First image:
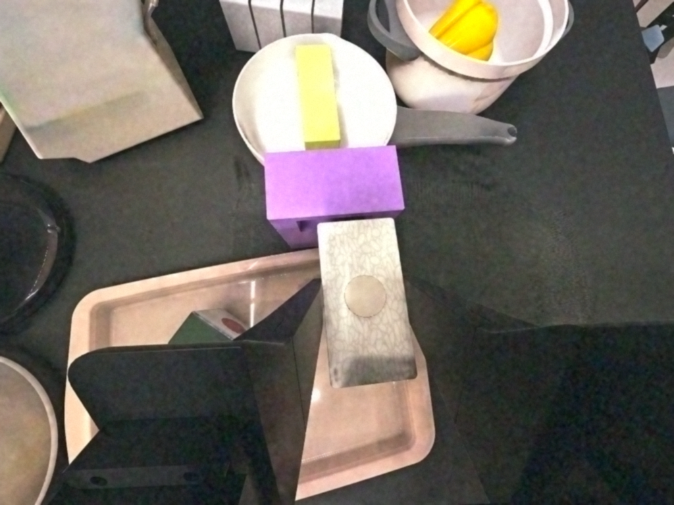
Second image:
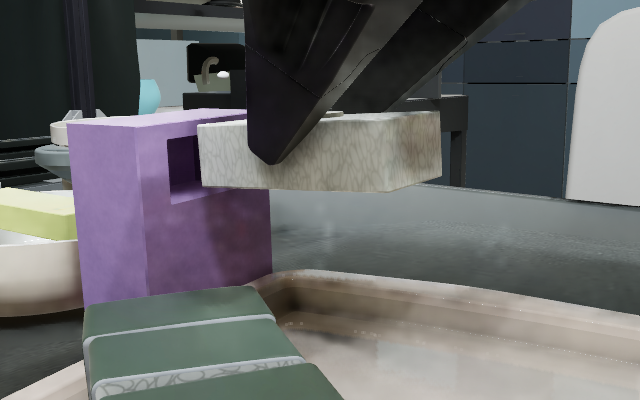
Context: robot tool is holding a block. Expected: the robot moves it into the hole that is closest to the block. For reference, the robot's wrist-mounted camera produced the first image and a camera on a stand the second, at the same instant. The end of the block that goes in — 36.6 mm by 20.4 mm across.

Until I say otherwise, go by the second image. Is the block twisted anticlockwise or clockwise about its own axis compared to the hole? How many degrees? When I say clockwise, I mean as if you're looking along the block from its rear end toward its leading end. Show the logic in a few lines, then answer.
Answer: Across its leading end, its midline runs from (231, 121) to (236, 179)
Matched to the hole, that would run from (230, 121) to (236, 179)
So it's rolled about 1° clockwise
Final answer: 1 degree clockwise
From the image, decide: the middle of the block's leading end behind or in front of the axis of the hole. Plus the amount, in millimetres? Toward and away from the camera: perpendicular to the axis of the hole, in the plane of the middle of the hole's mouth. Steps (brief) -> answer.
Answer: The second image: leading end at (233, 150), hole at (209, 164)
The first image: leading end at (353, 226), hole at (334, 224)
Let g be the gap along the axis, d the offset away from the second image's camera, and s the offset downward in the second image
s ≈ -5.4 mm
In the second image it looks 8.0 mm out along the axis: 0.73 g + 0.68 d + 0.01 s = 8.0
In the first image it looks 9.6 mm across the axis (right is positive): 0.97 d - 0.24 s = 9.6
Solving: g = 3.1 mm, d = 8.6 mm
Final answer: 8.6 mm behind
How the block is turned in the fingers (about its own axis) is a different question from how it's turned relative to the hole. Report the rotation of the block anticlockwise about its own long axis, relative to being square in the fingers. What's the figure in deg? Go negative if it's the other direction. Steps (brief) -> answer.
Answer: Across its leading end, its midline runs from (231, 121) to (236, 179)
Square in the fingers, that would run from (229, 121) to (237, 179)
So it's rolled about 4° clockwise
Final answer: -4
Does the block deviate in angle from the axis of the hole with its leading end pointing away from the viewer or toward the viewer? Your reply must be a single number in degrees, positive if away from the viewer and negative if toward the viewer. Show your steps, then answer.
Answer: Leading end at (233, 150)
50 mm back along its center line: (356, 149)
If it were straight, that would be at (357, 159)
The difference has a component of 1.1 px toward the viewer
At about 1.68 px/mm, that's 1.1 / 1.68 = 0.7 mm
Its rear end leans asin(0.7 / 50) = 1° that way, so its leading end points away from the viewer
Final answer: 1
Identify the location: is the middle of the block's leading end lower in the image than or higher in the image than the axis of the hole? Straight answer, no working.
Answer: higher
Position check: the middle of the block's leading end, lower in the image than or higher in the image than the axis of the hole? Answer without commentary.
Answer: higher
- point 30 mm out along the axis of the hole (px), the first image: (339, 281)
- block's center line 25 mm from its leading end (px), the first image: (358, 275)
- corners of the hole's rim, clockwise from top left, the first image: (295, 221), (373, 215), (365, 226), (300, 232)
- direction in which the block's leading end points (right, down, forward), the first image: [-0.09, -0.97, 0.21]
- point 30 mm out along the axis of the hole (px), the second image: (279, 170)
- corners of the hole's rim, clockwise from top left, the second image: (166, 139), (243, 127), (246, 185), (171, 205)
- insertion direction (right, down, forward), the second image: [-0.83, -0.09, 0.55]
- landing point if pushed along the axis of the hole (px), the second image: (227, 150)
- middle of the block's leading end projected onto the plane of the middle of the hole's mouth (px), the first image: (352, 220)
